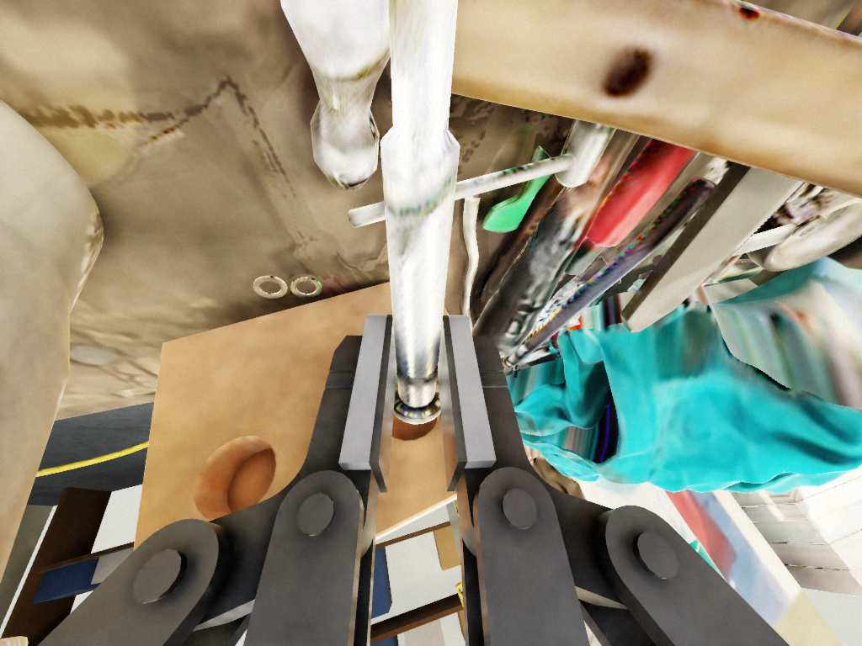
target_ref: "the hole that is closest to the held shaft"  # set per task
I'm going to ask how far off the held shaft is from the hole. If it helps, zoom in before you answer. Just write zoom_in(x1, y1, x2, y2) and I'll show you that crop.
zoom_in(240, 250, 540, 550)
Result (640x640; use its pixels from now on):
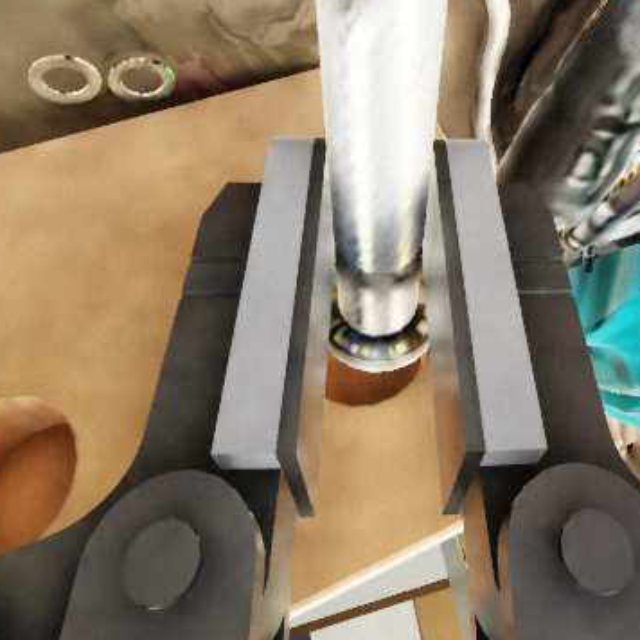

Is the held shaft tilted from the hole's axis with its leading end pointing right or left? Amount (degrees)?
Left, 1°

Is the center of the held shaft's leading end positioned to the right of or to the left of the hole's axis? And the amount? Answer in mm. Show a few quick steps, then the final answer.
Leading end at [377, 315], hole at [360, 334]
Gap along the axis ≈ 10.0 mm
Pushed straight in, it lands at [377, 337]
Its miss has a component of 17.7 px right
Scale that way ≈ 5.79 px/mm
Offset = 17.7 / 5.79 = 3.1 mm
Final answer: Right, 3.1 mm

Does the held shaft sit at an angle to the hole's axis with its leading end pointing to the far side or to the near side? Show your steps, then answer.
If it were straight, the held shaft would be seen about 21° from end-on
It's seen about 30° from end-on
Its tail end leans 30 - 21 = 9° to the far side, so its leading end points to the near side
Final answer: Near side

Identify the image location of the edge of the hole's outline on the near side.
[362, 406]

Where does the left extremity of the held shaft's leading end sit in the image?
[315, 318]

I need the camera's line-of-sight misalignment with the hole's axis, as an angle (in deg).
20°
